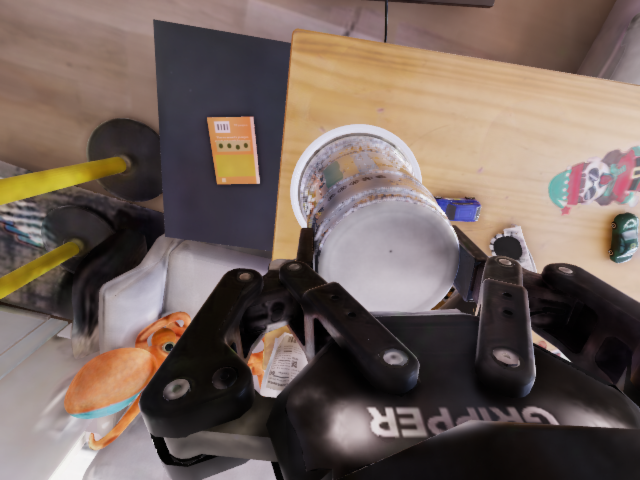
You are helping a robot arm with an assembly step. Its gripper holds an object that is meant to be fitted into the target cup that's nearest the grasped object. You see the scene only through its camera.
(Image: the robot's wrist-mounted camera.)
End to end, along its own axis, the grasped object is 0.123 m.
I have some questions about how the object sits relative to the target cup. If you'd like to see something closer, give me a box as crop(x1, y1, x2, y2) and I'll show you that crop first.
crop(220, 10, 470, 260)
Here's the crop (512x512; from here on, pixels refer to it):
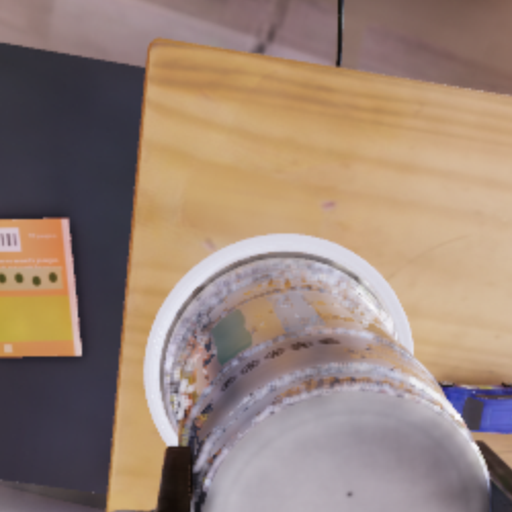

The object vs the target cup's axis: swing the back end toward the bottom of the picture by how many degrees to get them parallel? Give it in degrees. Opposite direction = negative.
-1

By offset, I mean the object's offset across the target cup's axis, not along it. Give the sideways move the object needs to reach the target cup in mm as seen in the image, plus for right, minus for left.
+2.2 mm

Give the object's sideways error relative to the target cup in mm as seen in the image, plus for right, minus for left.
-2.2 mm

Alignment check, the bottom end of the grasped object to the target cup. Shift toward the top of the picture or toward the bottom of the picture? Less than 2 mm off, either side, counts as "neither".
Down

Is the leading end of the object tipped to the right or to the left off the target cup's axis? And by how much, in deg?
Left, 1°

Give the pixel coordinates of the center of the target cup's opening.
(278, 377)

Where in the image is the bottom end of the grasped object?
(279, 377)

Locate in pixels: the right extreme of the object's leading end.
(399, 377)

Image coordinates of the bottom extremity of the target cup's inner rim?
(273, 494)

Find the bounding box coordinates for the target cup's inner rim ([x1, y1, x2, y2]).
[150, 242, 406, 494]

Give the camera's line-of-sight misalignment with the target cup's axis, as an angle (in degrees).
15°

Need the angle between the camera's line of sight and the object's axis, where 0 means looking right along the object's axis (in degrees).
17°

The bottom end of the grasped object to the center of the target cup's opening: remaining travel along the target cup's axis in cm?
Can't tell exactly at this size: probably 0.00 to 2.70 cm. A closer look would help.

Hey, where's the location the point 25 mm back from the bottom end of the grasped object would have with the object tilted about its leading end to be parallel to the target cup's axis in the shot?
(286, 394)

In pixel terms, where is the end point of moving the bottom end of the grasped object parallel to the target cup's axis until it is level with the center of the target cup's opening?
(274, 365)
